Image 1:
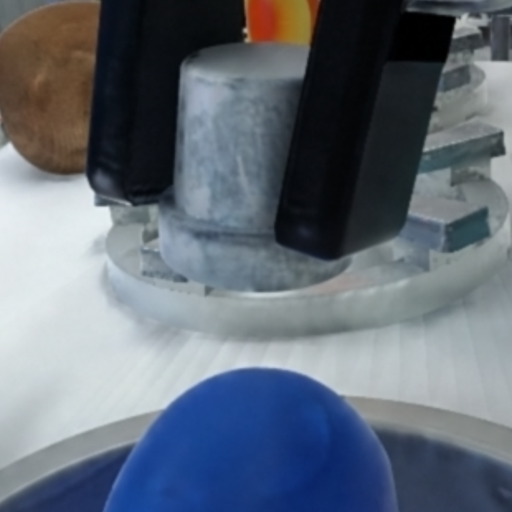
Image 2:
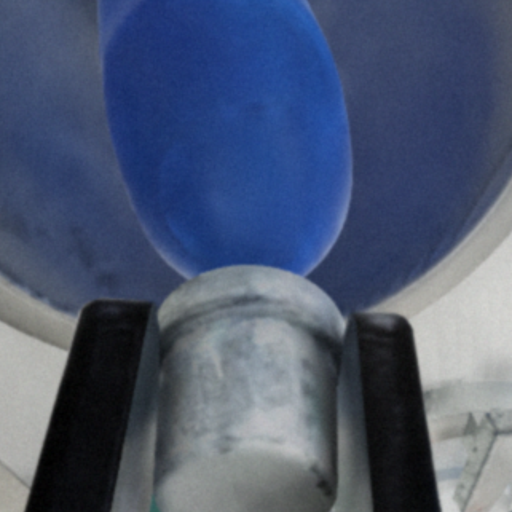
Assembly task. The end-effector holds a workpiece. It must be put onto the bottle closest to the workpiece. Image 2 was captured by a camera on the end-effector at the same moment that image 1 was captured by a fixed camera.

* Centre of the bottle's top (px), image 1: (241, 393)
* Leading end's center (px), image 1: (257, 248)
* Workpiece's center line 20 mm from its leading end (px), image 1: (261, 96)
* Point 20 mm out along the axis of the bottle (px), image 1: (224, 262)
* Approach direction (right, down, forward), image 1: [0.14, 0.88, 0.44]
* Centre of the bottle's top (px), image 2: (253, 234)
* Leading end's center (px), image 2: (250, 341)
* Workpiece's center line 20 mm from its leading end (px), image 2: (247, 466)
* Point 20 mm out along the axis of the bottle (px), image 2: (272, 315)
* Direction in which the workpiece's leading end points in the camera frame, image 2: [-0.05, -0.65, 0.76]
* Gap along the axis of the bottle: 21 mm
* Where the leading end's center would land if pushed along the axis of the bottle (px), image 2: (234, 253)
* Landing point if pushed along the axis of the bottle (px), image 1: (272, 385)

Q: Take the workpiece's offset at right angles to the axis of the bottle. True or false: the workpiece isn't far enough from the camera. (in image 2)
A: False

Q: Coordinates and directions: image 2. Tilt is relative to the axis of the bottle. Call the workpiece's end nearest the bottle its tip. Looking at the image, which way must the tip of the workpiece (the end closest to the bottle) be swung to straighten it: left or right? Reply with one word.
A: left

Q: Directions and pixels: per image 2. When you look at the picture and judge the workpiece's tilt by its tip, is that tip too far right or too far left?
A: The tip is too far right.

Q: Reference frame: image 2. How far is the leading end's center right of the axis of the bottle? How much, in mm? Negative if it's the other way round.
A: -4

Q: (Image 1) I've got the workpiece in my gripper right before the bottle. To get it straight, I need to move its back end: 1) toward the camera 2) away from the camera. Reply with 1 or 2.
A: 2

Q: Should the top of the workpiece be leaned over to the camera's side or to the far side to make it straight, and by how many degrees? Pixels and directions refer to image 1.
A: To the far side, 3.4 degrees.
